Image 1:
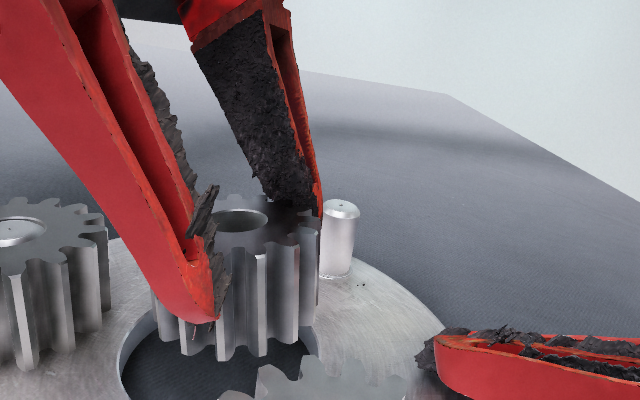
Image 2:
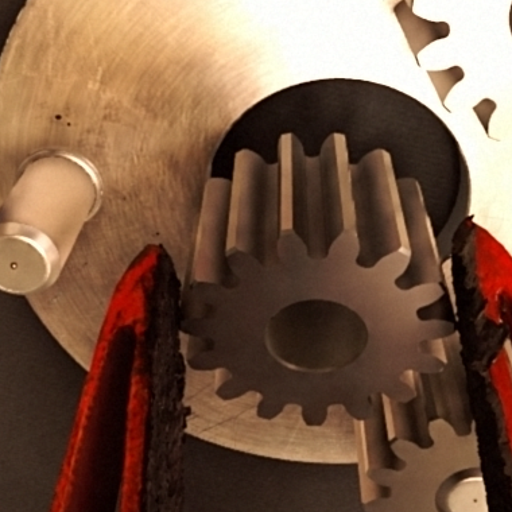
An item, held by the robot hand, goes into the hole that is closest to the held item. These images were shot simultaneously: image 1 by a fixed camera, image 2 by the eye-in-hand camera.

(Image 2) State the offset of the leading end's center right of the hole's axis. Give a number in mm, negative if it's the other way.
-5.2
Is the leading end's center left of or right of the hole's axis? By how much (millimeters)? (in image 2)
Left, 5.2 mm
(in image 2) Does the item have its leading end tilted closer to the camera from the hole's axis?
Yes
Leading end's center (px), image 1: (239, 307)
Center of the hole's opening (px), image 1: (225, 344)
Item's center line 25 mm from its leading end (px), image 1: (236, 220)
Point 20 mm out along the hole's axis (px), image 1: (229, 281)
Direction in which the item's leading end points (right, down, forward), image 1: [-0.03, 0.95, 0.32]
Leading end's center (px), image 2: (310, 227)
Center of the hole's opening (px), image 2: (336, 200)
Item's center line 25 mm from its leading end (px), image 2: (316, 336)
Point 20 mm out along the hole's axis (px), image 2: (343, 262)
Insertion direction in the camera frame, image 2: [0.04, -0.36, 0.93]
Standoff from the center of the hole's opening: 8.9 mm
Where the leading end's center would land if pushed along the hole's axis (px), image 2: (309, 202)
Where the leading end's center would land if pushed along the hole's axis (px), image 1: (236, 333)
